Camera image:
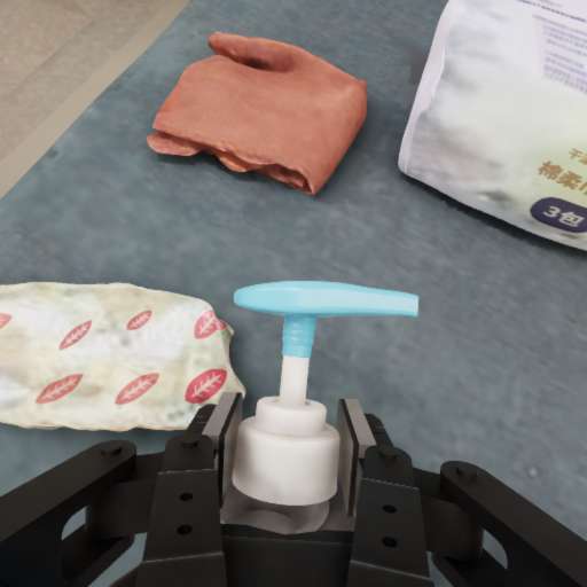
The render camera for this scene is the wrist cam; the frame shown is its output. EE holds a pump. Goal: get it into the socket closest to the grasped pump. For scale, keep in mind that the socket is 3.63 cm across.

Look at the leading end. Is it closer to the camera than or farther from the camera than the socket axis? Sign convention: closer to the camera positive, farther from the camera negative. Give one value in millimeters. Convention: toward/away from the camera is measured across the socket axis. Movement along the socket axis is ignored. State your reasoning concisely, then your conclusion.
Leading end at (284, 482), socket at (265, 495)
Gap along the axis ≈ 5.5 mm
Pushed straight in, it lands at (283, 496)
Its miss has a component of 0.8 px farther from the camera
Scale that way ≈ 1.94 px/mm
Offset = 0.8 / 1.94 = 0.4 mm
Answer: -0.4

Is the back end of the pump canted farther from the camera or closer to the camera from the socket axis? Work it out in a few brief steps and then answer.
If it were straight, the pump would be seen about 55° from end-on
It's seen about 70° from end-on
Its back end leans 70 - 55 = 15° farther from the camera, so its leading end points closer to the camera
Answer: Farther

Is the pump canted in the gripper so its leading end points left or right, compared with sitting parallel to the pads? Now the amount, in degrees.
Left, 2°

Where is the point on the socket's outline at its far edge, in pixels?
(269, 464)

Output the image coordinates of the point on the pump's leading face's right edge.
(336, 487)

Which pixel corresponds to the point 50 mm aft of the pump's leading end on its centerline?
(298, 336)

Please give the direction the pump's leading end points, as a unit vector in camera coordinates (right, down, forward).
[-0.10, 0.99, -0.08]

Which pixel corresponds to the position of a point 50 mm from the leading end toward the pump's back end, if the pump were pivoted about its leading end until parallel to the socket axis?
(297, 342)

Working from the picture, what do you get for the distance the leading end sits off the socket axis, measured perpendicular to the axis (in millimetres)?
6.1 mm
